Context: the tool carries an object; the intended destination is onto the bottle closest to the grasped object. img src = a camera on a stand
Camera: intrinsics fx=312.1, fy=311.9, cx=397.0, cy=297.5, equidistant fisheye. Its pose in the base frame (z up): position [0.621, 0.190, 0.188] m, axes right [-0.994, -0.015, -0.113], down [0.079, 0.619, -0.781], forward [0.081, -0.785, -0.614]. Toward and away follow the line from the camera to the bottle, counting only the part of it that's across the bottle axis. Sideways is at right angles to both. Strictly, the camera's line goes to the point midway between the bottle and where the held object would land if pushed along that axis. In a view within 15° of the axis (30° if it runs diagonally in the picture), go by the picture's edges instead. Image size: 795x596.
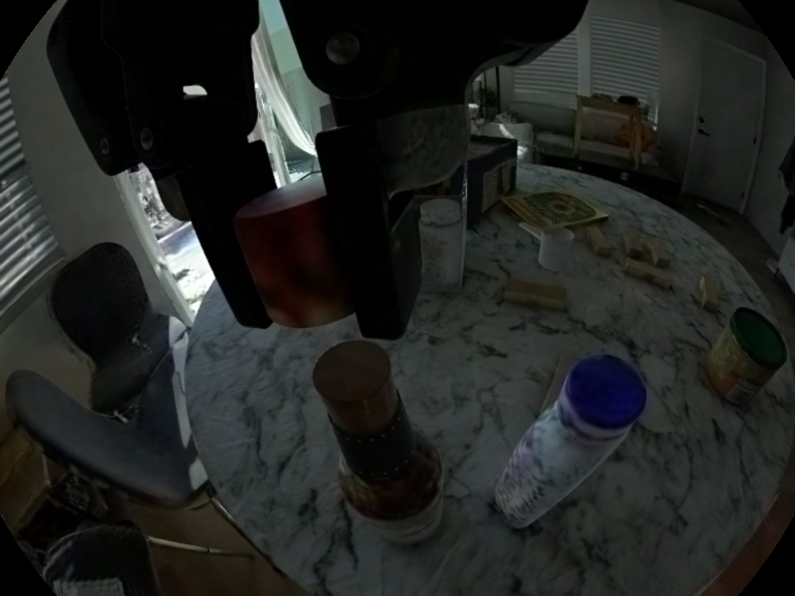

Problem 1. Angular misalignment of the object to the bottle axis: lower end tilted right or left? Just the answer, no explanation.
Right
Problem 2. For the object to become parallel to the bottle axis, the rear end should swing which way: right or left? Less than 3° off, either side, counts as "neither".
neither
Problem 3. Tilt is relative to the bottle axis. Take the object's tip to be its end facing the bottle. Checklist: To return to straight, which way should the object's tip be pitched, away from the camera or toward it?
The tip should be pitched 4° away from the camera.
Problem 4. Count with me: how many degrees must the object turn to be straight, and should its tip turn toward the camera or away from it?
4 degrees, away from the camera.
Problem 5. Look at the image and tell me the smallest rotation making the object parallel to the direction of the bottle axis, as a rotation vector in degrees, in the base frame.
[-3, -3, 0]
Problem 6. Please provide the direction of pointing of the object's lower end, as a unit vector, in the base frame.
[-0.06, 0.06, -1.00]
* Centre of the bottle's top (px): (350, 368)
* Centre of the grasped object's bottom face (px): (324, 287)
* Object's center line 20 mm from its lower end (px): (294, 195)
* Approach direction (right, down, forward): [0.11, 0.78, 0.61]
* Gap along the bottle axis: 26.4 mm
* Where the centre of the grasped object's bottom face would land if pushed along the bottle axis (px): (351, 369)
